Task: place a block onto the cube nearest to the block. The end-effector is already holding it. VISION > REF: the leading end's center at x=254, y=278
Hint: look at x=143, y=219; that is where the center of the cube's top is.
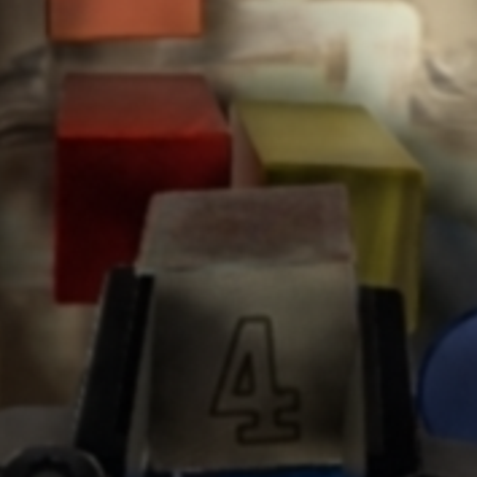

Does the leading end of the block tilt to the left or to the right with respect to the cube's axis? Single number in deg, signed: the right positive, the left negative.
8
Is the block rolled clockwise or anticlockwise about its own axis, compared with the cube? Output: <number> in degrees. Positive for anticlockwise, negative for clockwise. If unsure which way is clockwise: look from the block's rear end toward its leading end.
5
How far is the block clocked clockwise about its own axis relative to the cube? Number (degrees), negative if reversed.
-5
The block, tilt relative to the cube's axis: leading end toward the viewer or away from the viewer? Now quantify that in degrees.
Toward, 5°
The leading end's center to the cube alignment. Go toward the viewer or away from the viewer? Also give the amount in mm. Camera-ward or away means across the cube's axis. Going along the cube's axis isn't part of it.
Toward, 7 mm
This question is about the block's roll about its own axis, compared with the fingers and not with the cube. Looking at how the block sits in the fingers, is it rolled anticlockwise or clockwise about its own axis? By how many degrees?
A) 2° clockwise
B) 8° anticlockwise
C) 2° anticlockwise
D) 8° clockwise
B
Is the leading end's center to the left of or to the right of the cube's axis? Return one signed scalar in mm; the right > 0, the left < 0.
15
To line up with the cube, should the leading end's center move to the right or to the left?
Left
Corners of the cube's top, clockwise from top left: x=54, y=131, x=233, y=132, x=229, y=305, x=51, y=308
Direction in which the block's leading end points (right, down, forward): [0.00, -0.18, 0.98]
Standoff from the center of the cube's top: 20 mm
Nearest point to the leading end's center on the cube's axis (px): x=147, y=255
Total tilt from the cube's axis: 10°
